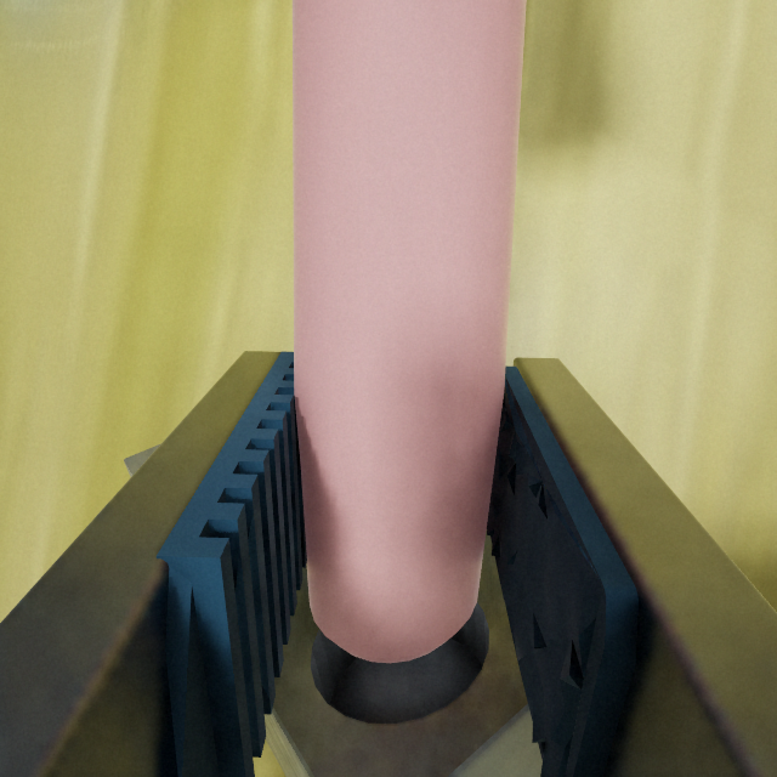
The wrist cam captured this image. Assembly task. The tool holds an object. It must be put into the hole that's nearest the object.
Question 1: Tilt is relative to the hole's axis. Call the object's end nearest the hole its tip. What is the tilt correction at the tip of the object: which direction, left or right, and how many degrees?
Right, 6.9°
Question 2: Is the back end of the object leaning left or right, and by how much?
Right, 6.9°
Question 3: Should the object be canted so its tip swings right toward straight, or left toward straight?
Right
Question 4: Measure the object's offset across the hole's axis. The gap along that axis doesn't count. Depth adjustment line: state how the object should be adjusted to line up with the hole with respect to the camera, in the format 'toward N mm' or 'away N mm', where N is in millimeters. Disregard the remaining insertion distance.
toward 2 mm
